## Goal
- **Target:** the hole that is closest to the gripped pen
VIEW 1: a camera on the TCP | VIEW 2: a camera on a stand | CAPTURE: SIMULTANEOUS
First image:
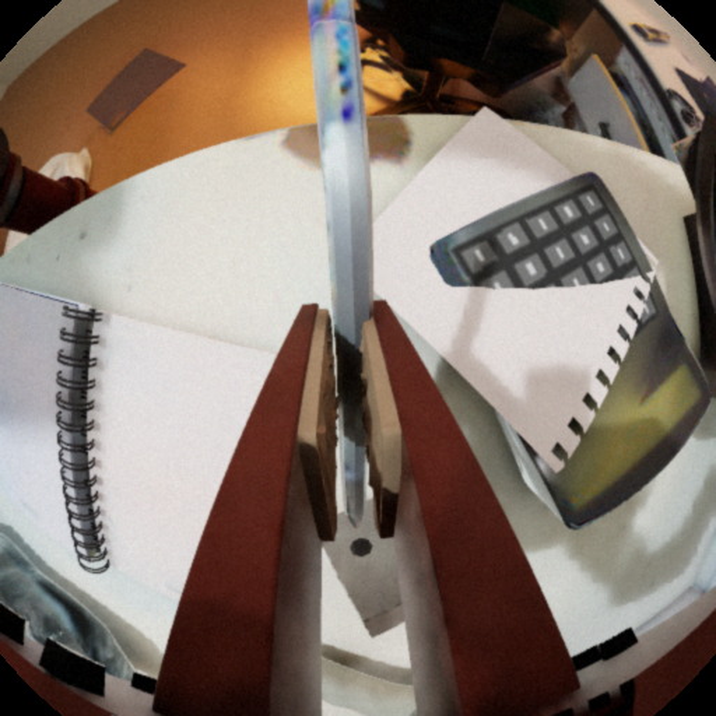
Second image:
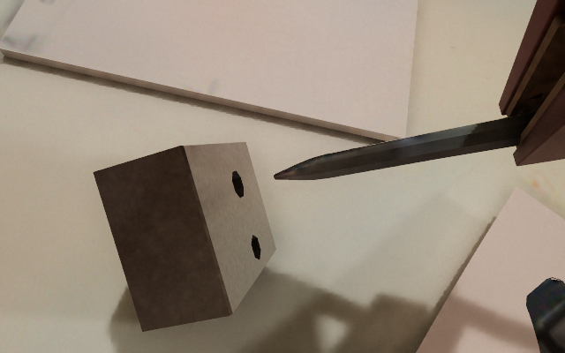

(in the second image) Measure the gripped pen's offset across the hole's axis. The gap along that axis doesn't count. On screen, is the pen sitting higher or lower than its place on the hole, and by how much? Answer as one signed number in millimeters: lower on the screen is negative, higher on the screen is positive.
-0.8 mm
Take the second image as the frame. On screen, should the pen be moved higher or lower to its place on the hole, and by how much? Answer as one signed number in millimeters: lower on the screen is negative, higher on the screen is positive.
+0.8 mm
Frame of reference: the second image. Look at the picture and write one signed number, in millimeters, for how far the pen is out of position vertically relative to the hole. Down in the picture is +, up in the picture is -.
+0.8 mm
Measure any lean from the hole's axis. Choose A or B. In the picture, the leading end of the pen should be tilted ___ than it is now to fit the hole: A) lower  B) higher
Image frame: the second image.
A
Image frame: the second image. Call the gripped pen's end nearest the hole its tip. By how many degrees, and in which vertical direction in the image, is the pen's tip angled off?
3° up
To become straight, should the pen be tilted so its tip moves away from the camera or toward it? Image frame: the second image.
It should be tilted so its tip moves toward the camera.
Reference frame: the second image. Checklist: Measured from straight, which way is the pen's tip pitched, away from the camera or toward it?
The tip is pitched 10° away from the camera.
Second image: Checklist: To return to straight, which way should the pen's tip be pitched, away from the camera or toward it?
The tip should be pitched 10° toward the camera.
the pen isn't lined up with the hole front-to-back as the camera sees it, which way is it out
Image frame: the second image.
back, away from the camera
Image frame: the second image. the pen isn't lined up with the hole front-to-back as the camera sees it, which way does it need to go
forward, toward the camera
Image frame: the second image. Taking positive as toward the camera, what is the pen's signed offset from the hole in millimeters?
-2.7 mm
